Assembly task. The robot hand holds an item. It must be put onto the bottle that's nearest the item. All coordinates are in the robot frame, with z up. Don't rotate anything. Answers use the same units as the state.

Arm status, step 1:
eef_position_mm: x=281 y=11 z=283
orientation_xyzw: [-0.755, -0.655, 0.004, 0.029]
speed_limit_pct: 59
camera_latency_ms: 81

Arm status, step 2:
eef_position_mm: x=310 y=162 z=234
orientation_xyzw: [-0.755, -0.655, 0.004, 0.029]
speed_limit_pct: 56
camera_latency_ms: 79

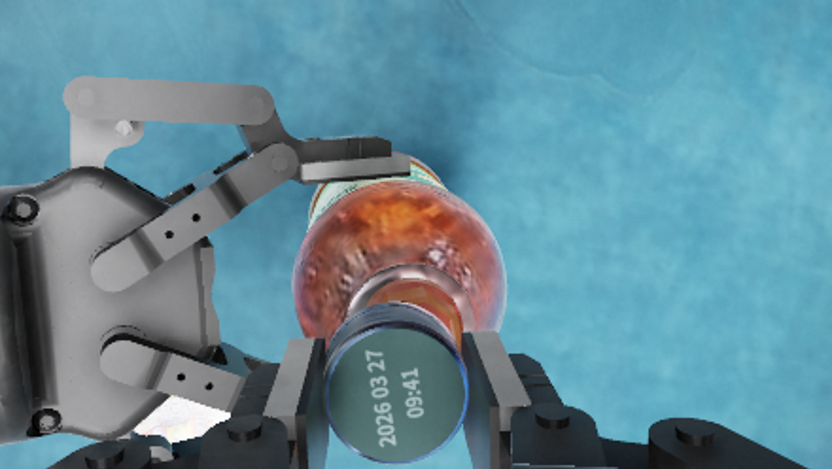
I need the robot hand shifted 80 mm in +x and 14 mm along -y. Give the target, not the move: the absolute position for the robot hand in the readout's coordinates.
x=390 y=148 z=234
